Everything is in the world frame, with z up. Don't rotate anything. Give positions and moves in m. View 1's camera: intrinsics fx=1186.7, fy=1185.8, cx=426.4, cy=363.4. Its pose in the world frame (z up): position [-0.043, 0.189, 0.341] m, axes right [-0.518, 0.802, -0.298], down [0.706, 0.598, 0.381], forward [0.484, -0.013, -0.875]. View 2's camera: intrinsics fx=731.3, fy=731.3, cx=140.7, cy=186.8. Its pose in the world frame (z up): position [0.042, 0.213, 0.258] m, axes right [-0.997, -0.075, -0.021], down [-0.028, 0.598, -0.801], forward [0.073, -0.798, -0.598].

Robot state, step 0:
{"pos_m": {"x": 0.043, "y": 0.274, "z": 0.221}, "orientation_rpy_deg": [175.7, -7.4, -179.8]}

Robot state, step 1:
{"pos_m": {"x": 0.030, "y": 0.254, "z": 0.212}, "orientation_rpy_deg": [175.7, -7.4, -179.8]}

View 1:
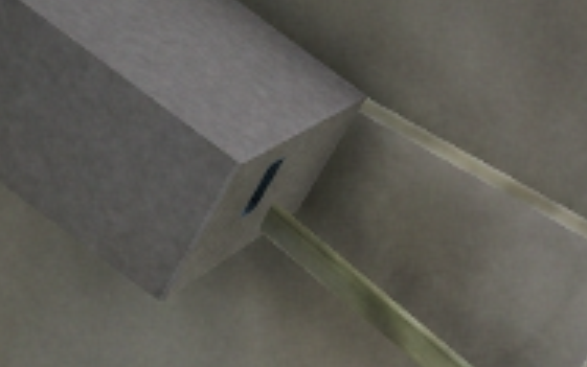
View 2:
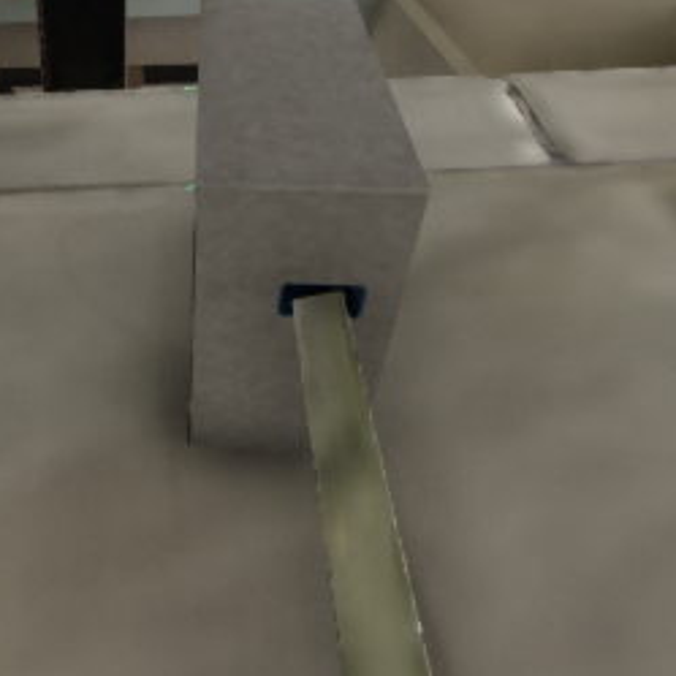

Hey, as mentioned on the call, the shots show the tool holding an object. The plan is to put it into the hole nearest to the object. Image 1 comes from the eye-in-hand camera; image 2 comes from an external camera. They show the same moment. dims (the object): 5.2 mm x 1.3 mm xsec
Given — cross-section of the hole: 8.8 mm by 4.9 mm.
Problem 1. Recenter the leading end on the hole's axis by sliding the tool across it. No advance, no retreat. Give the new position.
{"x": 0.029, "y": 0.254, "z": 0.208}
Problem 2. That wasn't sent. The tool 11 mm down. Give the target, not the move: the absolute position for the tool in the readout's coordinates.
{"x": 0.030, "y": 0.254, "z": 0.201}
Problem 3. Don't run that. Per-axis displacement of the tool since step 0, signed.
{"x": -0.013, "y": -0.020, "z": -0.009}
